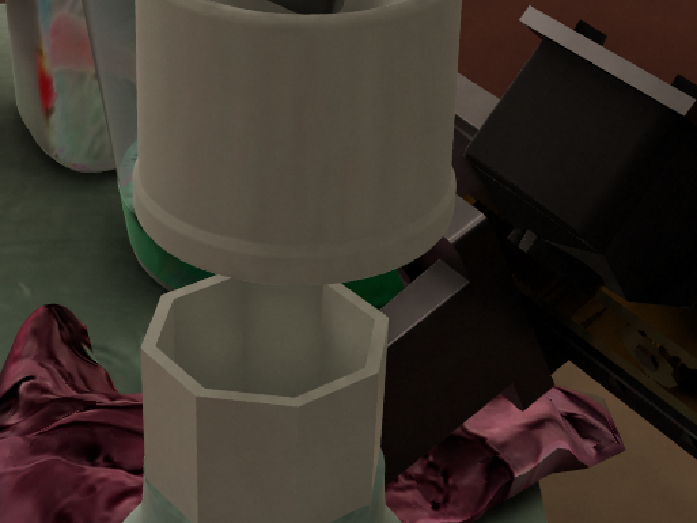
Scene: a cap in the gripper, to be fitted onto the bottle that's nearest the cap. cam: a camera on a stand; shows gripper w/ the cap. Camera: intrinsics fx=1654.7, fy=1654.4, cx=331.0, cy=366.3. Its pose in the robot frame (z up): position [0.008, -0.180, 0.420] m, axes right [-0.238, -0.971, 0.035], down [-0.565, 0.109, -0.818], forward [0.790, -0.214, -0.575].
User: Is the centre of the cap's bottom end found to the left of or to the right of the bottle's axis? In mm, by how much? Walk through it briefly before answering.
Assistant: Bottom at (294, 209), bottle at (267, 332)
Gap along the axis ≈ 13.7 mm
Pushed straight on, it lands at (291, 326)
Its miss has a component of 23.7 px to the right
Scale that way ≈ 9.78 px/mm
Offset = 23.7 / 9.78 = 2.4 mm
Final answer: right, 2.4 mm
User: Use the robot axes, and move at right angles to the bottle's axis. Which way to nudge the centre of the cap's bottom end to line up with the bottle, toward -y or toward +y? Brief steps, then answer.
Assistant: Move to the right ≈ -2.4 mm, along [-0.22, -0.97, 0.00]
Move away from the viewer ≈ -1.2 mm, along [0.97, -0.22, 0.00]
y: -2.4 × -0.97 + -1.2 × -0.22 = 2.6 mm
Final answer: +y
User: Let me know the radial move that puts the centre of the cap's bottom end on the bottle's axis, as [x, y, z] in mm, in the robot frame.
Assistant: [-0.6, 2.6, 0.0]
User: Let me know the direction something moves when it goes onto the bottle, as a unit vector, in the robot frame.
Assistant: [0.00, 0.00, -1.00]
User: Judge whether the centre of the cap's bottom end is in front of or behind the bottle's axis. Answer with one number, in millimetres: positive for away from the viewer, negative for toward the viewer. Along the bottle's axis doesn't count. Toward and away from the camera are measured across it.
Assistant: 1.2
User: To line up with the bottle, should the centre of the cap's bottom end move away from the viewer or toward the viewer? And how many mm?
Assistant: toward, 1.2 mm
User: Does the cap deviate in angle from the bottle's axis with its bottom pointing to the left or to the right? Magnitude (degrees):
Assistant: 0 degrees
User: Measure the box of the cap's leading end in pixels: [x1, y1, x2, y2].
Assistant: [133, 135, 452, 296]
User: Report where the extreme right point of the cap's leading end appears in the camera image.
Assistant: (452, 213)
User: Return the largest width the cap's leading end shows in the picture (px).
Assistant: 319 px
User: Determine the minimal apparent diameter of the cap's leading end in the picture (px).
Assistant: 160 px
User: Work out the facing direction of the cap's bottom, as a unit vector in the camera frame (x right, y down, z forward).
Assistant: [-0.03, 0.82, 0.58]
